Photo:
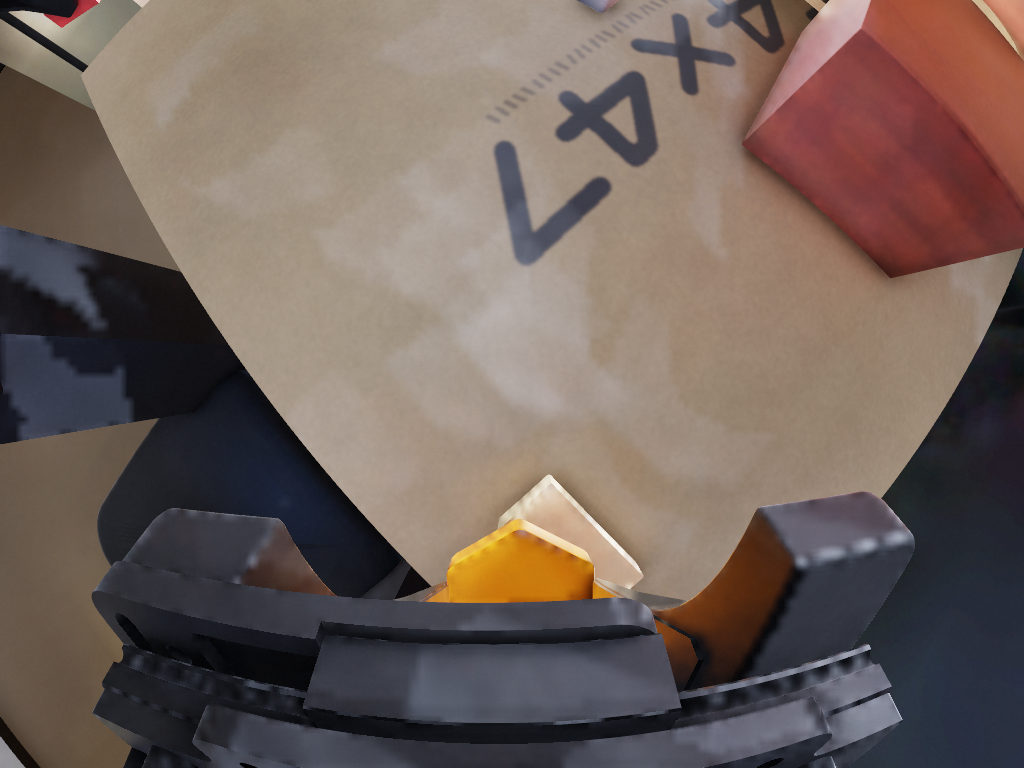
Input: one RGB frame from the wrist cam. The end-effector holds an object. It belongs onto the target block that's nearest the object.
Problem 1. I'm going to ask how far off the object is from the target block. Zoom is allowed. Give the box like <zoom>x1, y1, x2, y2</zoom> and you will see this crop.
<zoom>340, 368, 740, 768</zoom>
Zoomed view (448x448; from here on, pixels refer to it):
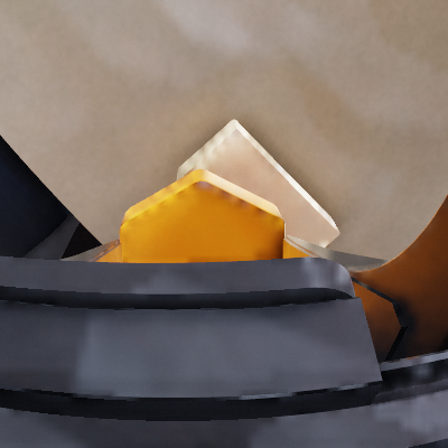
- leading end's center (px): [202, 249]
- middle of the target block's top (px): [261, 210]
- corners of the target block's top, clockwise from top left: [174, 182], [236, 126], [342, 234], [282, 284]
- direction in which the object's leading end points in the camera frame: [0.00, 0.06, 1.00]
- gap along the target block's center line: 22.7 mm
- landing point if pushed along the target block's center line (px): [201, 220]

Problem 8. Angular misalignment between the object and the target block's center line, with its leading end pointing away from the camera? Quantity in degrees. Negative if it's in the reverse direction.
+5
